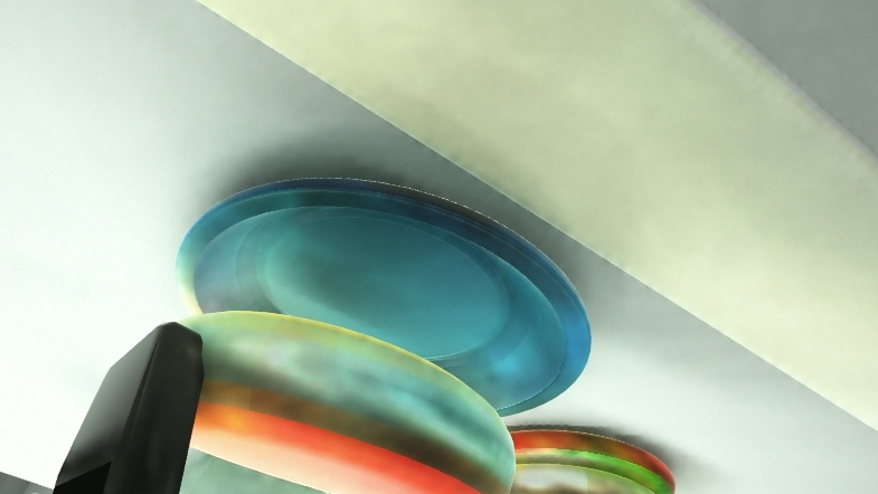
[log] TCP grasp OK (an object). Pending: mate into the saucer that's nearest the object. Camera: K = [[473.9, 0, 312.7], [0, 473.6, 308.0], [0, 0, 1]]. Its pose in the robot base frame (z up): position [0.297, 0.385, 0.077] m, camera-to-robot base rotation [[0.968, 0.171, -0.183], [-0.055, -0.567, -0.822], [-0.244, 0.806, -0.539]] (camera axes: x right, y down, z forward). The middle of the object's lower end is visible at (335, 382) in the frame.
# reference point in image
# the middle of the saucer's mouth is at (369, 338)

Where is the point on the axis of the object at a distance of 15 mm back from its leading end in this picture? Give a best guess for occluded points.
(315, 453)
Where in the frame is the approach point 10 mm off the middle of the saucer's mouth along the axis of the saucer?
(361, 373)
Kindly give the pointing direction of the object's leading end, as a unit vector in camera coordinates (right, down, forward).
[0.27, -0.87, 0.41]
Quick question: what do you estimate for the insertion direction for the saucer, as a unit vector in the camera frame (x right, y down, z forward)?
[0.24, -0.81, 0.54]
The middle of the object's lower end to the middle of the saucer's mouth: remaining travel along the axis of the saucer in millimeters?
18.9 mm
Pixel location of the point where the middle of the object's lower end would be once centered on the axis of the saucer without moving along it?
(354, 408)
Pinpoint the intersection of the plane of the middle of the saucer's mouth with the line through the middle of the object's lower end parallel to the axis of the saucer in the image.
(353, 309)
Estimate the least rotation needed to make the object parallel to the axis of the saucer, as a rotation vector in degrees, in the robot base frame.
[-8, 2, 0]
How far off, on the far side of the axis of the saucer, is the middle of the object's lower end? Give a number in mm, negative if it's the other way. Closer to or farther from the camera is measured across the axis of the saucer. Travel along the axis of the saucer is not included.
-11.1
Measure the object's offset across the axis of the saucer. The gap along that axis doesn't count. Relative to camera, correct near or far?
Far
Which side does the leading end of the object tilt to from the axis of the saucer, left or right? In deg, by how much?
Right, 1.4°
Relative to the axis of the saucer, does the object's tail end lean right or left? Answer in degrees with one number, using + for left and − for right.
1.4
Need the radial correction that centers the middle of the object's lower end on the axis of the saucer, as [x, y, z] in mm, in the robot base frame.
[4.3, -11.6, 0.0]
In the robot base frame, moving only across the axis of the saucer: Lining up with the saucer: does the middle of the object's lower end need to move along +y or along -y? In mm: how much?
-y, 11.6 mm
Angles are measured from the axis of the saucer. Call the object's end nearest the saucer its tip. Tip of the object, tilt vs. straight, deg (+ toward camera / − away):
8.2°
